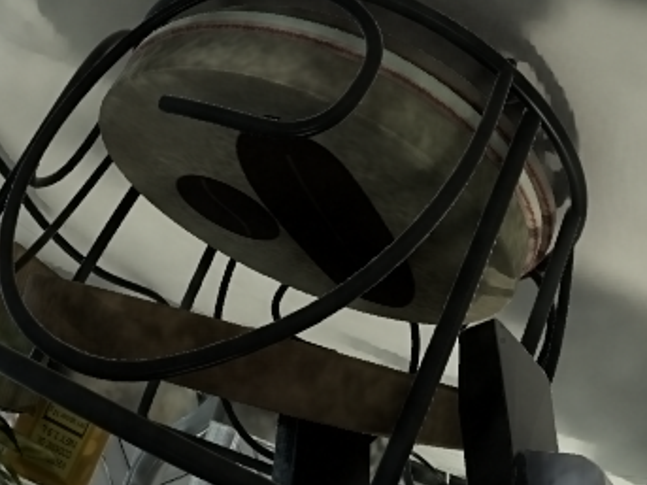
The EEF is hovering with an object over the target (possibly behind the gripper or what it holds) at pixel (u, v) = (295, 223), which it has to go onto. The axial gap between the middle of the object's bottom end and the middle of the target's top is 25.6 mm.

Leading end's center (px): (267, 335)
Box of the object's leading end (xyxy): [30, 270, 503, 402]
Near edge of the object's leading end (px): (286, 337)
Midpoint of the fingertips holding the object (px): (410, 386)
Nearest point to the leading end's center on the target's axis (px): (245, 327)
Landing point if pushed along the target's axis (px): (316, 229)
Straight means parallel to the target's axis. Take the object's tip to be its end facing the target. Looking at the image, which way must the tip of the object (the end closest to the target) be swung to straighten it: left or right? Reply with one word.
right
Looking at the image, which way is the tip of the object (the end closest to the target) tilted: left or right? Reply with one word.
left
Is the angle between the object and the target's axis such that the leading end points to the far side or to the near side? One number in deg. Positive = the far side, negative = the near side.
-10
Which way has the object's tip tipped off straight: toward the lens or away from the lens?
Toward the lens, by 10°.
